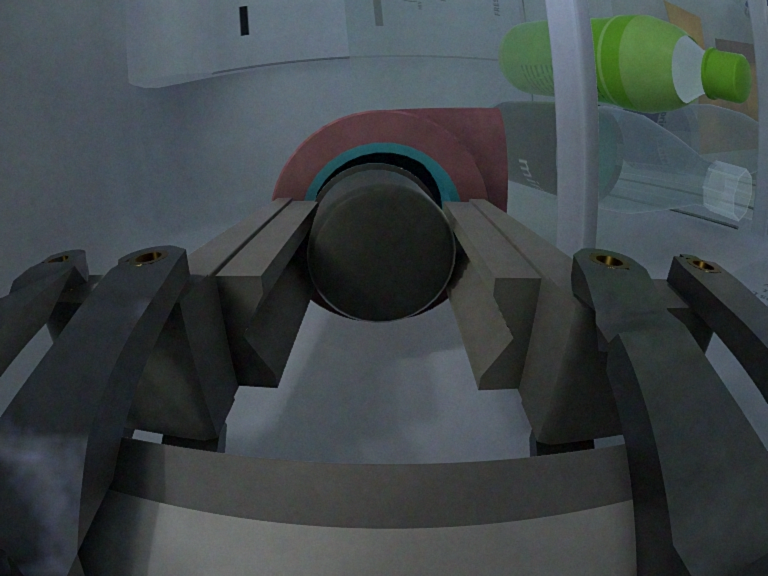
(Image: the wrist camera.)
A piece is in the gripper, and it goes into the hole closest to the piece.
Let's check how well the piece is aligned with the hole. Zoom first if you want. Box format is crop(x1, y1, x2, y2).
crop(250, 60, 550, 360)
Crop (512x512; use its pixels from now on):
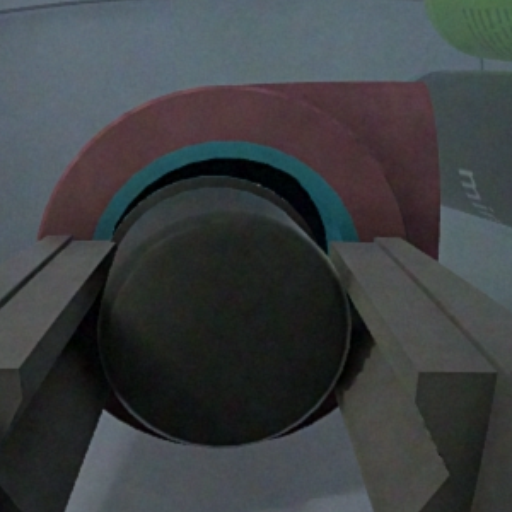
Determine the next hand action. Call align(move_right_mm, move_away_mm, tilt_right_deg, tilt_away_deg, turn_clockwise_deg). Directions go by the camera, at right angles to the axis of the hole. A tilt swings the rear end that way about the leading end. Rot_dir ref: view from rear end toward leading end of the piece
align(2.4, -0.2, -1, 0, 0)
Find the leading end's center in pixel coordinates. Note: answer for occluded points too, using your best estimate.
(213, 287)
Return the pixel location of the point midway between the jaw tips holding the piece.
(223, 301)
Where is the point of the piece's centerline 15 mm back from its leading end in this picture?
(220, 315)
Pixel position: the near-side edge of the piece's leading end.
(185, 178)
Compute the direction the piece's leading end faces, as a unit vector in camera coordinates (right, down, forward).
[-0.09, -0.42, 0.90]
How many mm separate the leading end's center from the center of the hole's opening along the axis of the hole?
0.9 mm
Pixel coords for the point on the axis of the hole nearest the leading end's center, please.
(227, 282)
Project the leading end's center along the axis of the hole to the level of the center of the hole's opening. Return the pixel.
(212, 285)
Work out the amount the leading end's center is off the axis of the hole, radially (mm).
2.5 mm
